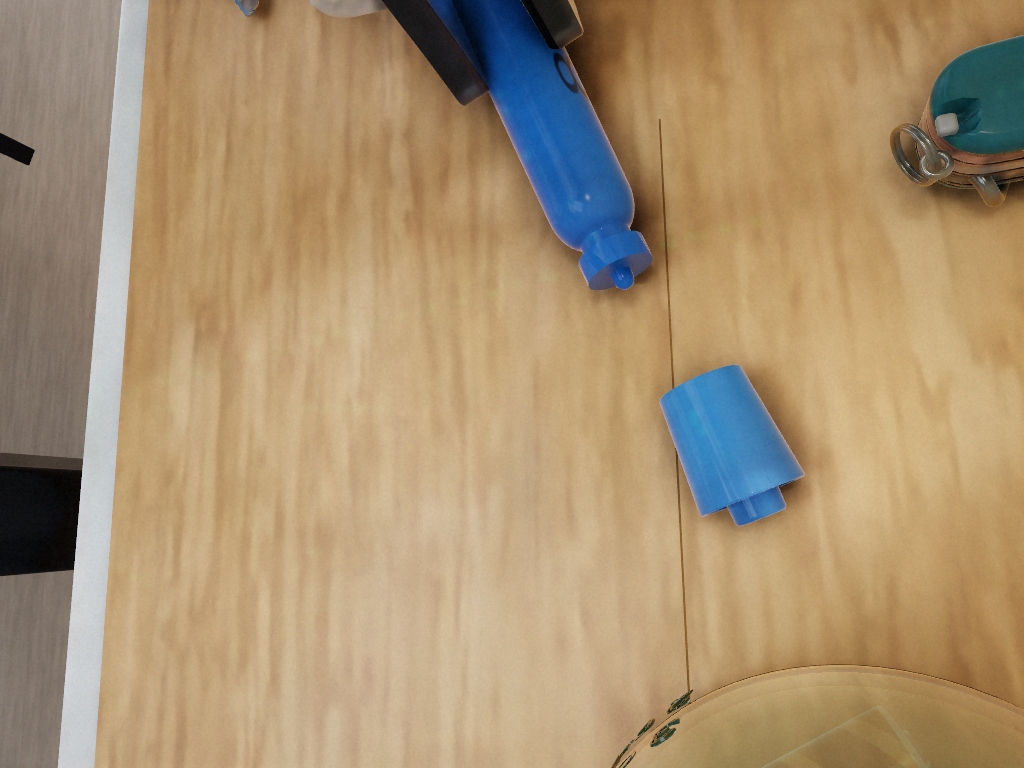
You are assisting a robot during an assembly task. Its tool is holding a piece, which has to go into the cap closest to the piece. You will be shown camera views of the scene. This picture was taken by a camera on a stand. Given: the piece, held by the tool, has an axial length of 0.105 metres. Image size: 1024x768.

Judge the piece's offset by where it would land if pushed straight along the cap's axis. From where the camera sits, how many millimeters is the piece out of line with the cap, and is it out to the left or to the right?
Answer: 4.3 mm, to the left
